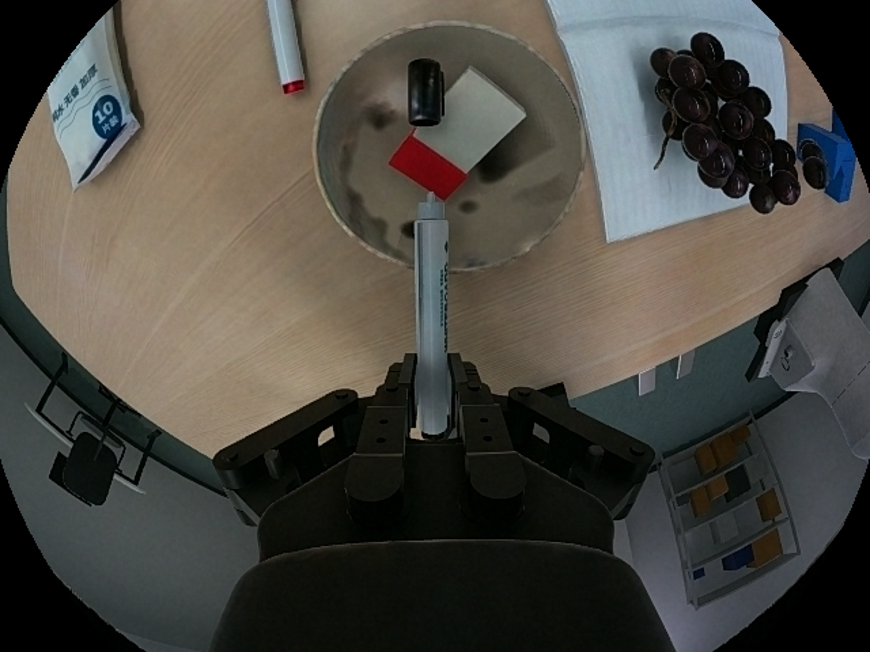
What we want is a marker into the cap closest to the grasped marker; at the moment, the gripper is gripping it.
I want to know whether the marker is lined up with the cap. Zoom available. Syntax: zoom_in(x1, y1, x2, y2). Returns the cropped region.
zoom_in(330, 80, 530, 280)
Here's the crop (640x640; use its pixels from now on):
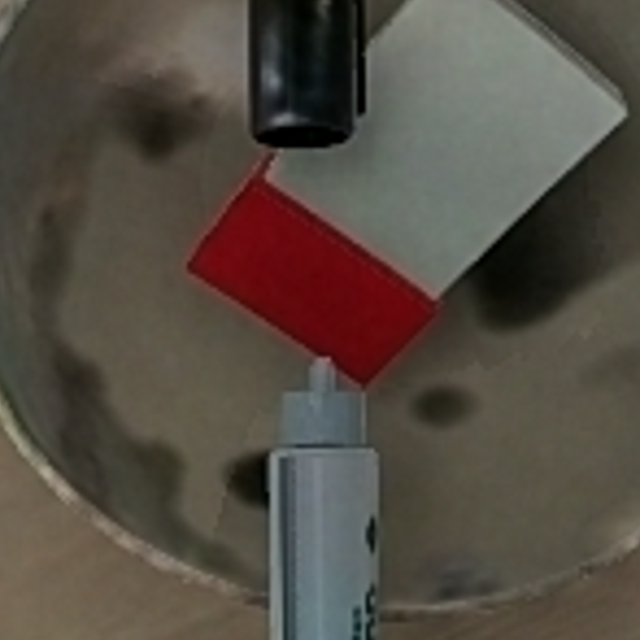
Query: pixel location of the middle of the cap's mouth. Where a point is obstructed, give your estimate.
[302, 137]
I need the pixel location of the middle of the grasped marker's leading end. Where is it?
[322, 357]
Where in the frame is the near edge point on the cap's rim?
[302, 125]
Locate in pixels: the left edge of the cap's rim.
[256, 139]
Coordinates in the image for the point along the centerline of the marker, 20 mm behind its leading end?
[323, 498]
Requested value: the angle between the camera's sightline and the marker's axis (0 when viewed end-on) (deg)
83
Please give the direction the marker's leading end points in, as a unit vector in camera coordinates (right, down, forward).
[-0.01, -0.95, -0.30]
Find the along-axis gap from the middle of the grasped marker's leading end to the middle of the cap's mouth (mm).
33
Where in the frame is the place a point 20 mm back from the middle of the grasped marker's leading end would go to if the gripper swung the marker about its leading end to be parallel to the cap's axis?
[324, 498]
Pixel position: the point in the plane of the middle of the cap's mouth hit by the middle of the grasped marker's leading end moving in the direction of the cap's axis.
[319, 134]
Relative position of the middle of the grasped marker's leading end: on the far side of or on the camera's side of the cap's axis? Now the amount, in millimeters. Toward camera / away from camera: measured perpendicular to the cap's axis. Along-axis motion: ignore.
Hard to tell from this view: probably between 10 mm to the camera's side and 0 mm. I'd look again from closer, or from another side.
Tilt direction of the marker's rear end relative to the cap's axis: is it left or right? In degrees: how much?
0°
